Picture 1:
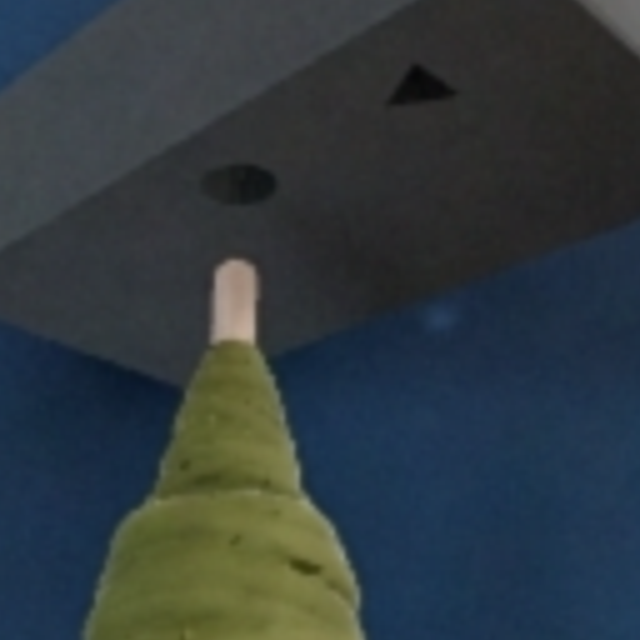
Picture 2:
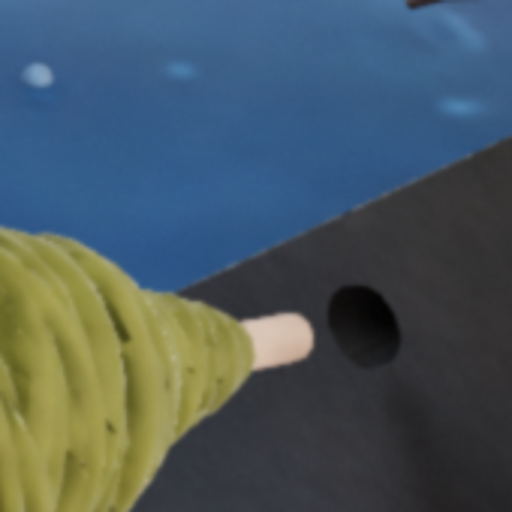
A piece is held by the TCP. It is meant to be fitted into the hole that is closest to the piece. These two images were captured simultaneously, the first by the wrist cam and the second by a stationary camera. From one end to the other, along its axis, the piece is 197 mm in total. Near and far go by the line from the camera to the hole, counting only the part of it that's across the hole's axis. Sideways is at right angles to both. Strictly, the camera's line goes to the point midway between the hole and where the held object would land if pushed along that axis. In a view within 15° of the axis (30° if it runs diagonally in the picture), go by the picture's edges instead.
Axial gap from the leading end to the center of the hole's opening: 10.6 mm
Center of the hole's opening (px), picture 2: (363, 326)
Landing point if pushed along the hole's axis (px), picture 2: (370, 299)
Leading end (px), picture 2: (296, 336)
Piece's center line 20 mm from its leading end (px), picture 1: (229, 442)

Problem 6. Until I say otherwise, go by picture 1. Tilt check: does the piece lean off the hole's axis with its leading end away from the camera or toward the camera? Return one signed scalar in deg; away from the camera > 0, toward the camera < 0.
13

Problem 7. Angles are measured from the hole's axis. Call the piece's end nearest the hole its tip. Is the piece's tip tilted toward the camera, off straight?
No.
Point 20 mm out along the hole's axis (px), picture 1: (230, 371)
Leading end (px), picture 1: (235, 271)

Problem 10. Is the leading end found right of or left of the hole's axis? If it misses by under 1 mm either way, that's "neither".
neither

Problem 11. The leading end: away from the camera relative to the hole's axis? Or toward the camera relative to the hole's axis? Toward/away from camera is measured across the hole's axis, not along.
Toward
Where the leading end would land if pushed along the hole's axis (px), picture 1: (239, 170)
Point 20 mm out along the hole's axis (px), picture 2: (221, 398)
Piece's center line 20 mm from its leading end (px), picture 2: (157, 364)
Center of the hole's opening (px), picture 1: (238, 185)

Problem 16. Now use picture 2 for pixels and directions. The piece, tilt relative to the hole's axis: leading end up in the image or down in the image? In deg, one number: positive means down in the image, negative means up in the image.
9

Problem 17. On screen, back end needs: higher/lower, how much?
Lower, 9°
